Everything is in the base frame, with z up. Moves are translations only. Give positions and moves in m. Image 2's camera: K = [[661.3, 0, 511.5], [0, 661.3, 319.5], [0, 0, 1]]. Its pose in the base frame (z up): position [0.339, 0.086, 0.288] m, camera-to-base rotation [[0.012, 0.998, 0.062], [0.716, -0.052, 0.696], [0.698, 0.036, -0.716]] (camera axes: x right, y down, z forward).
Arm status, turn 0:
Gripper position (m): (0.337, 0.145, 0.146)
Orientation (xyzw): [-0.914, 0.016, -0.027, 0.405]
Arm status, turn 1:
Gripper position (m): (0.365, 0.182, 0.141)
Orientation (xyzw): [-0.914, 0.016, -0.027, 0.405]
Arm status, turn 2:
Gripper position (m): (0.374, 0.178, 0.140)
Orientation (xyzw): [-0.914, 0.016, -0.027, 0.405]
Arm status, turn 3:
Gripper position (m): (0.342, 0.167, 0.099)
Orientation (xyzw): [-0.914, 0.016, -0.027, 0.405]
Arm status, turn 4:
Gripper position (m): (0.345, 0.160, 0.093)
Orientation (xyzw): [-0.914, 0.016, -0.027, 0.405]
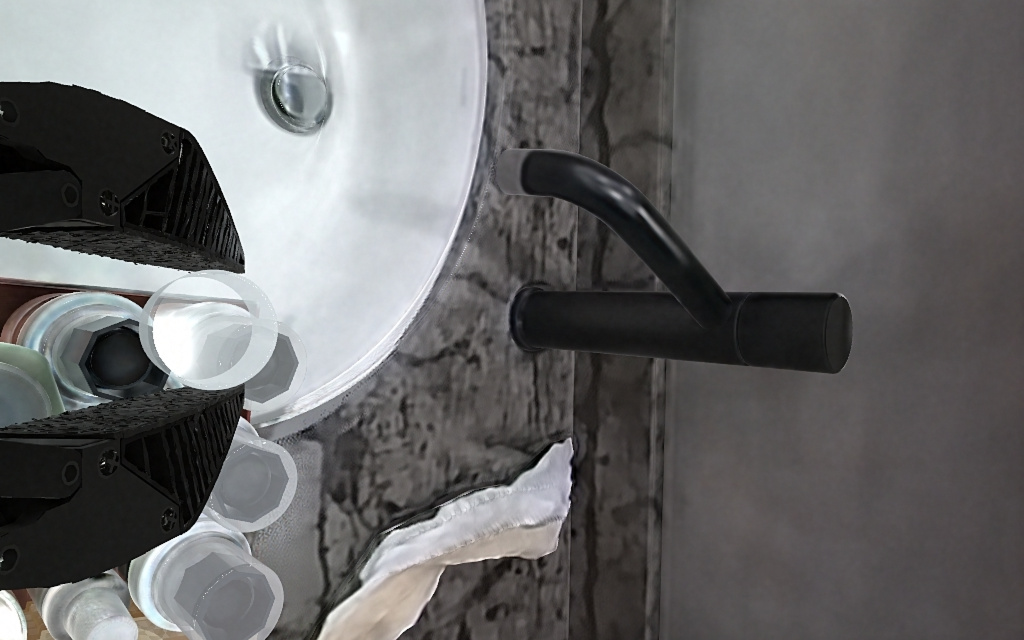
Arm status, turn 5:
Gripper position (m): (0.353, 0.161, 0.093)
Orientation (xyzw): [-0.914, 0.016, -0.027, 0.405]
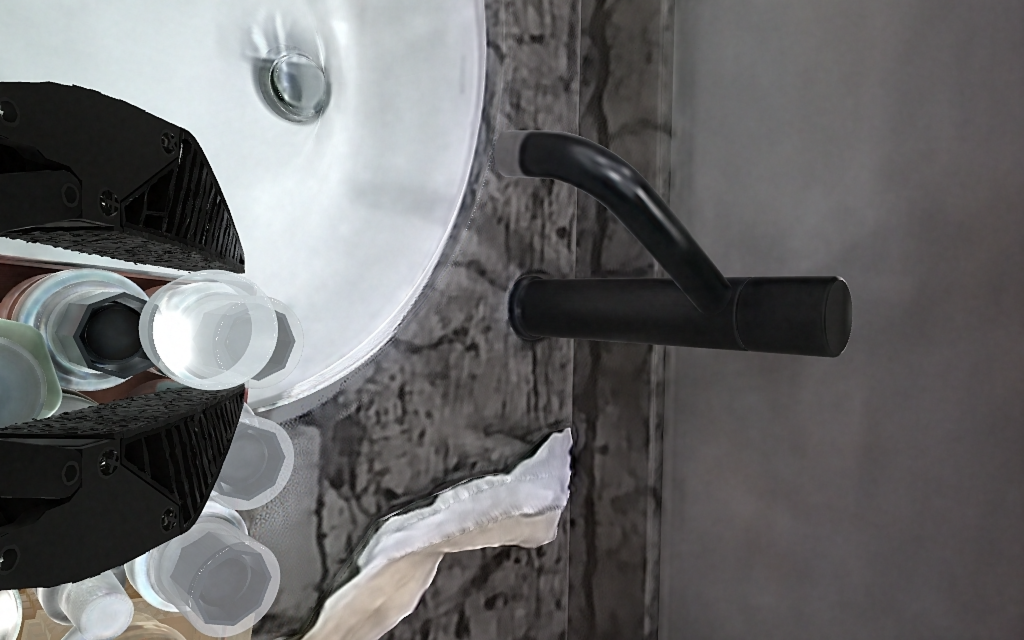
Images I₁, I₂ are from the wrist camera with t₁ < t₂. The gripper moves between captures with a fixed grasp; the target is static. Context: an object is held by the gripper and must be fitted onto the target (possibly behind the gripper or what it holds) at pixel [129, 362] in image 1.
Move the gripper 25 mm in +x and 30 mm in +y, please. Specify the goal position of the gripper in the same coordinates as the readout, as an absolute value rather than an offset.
(0.378, 0.191, 0.093)
